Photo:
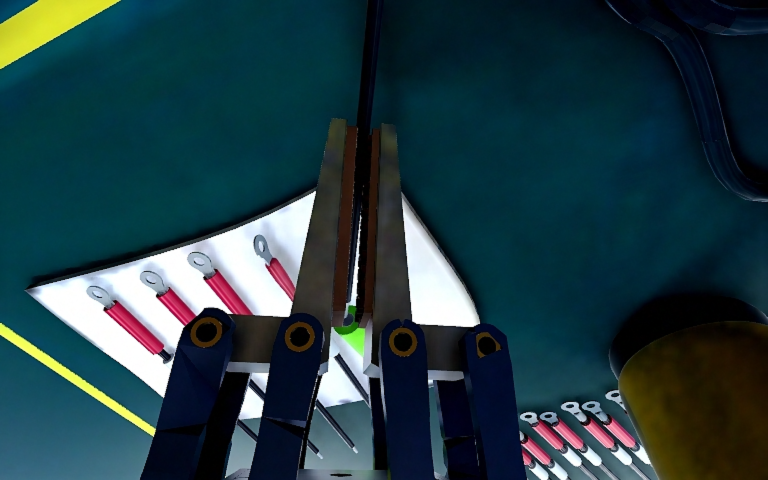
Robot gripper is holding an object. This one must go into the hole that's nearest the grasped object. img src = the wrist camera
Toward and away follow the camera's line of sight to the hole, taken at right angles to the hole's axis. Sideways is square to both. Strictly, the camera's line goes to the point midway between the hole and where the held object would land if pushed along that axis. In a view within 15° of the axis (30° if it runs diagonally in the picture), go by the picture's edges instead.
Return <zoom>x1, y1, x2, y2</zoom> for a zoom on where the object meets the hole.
<zoom>290, 240, 390, 340</zoom>
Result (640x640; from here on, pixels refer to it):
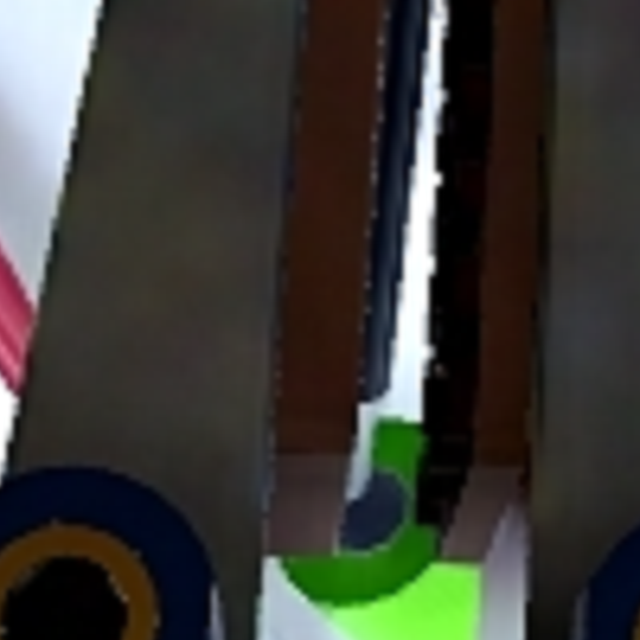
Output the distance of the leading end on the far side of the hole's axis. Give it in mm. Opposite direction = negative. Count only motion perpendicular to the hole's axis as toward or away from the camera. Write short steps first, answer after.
Leading end at (348, 486), hole at (366, 509)
Gap along the axis ≈ 3.1 mm
Pushed straight in, it lands at (367, 507)
Its miss has a component of 0.6 px to the far side
Scale that way ≈ 12.54 px/mm
Offset = 0.6 / 12.54 = 0.0 mm
Answer: 0.0
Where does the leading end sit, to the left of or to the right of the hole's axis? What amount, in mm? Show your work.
Leading end at (348, 486), hole at (366, 509)
Gap along the axis ≈ 3.1 mm
Pushed straight in, it lands at (367, 507)
Its miss has a component of 2.9 px right
Scale that way ≈ 15.6 px/mm
Offset = 2.9 / 15.6 = 0.2 mm
Answer: right, 0.2 mm
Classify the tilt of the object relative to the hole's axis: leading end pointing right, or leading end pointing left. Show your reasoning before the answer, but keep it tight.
Leading end at (348, 486)
30 mm back along its center line: (383, 138)
If it were straight, that would be at (133, 255)
The difference has a component of 263.4 px right
At about 17.87 px/mm, that's 263.4 / 17.87 = 14.7 mm
Its back end leans asin(14.7 / 30) = 29° that way, so its leading end points left
Answer: left
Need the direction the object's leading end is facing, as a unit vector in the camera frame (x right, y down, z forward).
[-0.13, 0.78, 0.61]
